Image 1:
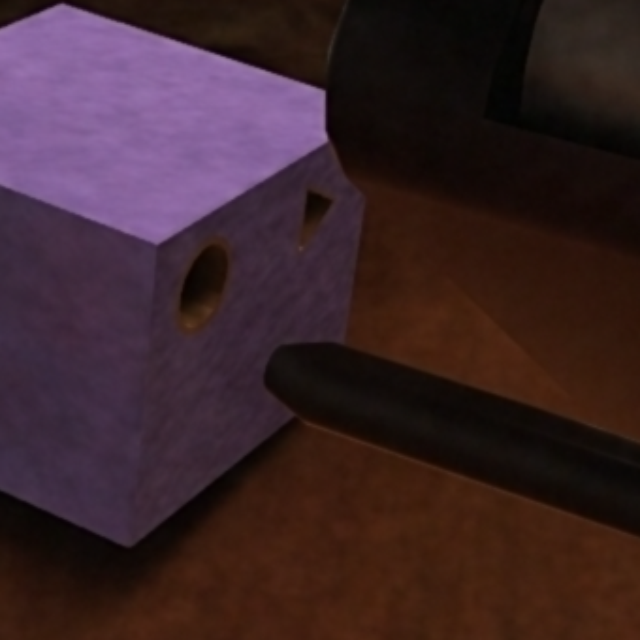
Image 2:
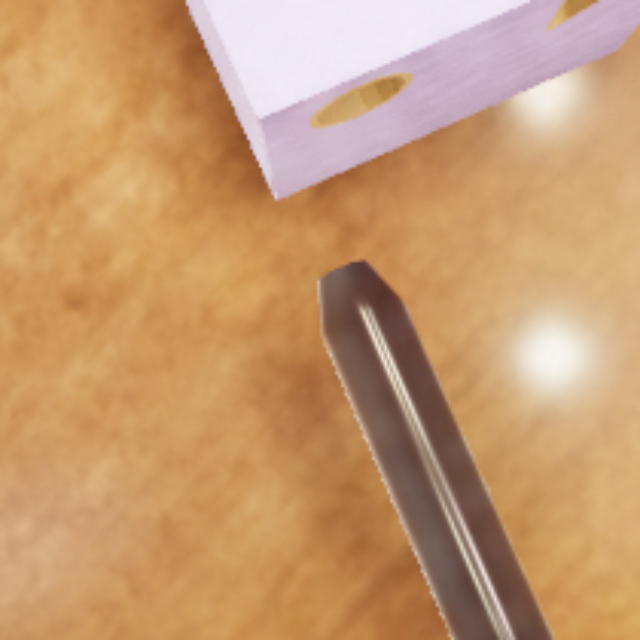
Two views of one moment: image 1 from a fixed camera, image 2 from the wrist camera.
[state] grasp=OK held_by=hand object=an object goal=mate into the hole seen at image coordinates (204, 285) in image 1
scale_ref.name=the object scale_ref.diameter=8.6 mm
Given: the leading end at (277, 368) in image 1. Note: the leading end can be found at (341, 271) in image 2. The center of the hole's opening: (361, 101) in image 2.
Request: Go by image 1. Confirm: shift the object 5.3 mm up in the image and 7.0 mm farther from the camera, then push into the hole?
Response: No. Swing the object's back end 3° down in the image and 3° farther from the camera, pivoting on its leading end. Then make that move, and slide it straight in.
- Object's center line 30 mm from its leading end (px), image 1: (543, 457)
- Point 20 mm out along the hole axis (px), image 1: (365, 347)
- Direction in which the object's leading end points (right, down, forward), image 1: [-0.85, -0.31, 0.42]
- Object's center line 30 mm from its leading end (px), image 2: (469, 561)
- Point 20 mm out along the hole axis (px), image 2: (446, 284)
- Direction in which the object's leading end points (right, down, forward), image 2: [-0.40, -0.90, 0.16]
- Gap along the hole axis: 14.6 mm
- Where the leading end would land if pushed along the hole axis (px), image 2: (280, 138)
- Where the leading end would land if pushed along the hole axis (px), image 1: (158, 321)
